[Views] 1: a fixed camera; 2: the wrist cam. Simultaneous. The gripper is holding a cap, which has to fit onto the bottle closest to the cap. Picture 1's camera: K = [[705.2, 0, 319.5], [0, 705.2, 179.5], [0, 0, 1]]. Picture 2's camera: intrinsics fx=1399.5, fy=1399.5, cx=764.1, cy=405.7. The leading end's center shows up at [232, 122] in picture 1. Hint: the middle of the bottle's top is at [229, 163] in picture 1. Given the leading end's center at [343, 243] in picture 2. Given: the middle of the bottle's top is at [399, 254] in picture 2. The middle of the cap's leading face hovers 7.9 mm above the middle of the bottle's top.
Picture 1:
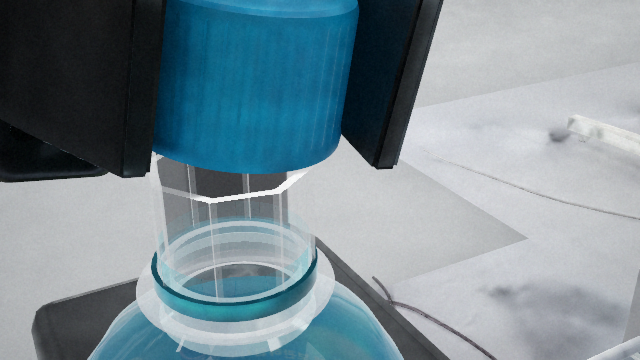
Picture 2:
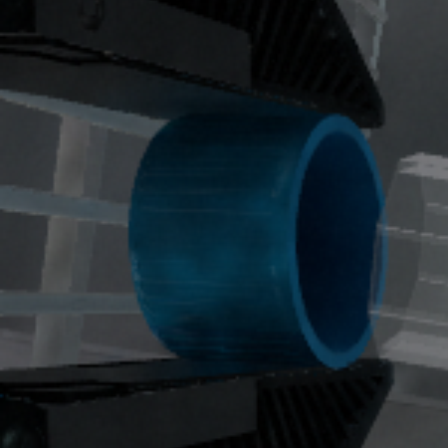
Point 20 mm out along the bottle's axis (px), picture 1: [220, 34]
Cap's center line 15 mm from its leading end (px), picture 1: [244, 20]
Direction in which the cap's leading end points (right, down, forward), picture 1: [-0.16, 0.88, 0.45]
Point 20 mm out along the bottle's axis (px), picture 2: [237, 227]
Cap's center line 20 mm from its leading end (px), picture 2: [189, 239]
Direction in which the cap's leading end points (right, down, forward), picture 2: [1.00, 0.03, -0.08]
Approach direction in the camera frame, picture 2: [0.99, 0.16, 0.03]
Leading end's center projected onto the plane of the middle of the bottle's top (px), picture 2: [405, 253]
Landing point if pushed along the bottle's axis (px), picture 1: [235, 171]
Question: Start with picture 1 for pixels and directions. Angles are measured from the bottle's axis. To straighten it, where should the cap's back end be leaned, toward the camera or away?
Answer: It should be leaned away from the camera.
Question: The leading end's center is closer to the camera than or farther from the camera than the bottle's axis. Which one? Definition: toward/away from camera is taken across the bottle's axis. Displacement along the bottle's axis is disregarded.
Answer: Closer
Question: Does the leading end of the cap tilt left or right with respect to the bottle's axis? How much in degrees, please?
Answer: Left, 9°
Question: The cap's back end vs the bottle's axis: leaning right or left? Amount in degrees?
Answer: Right, 9°
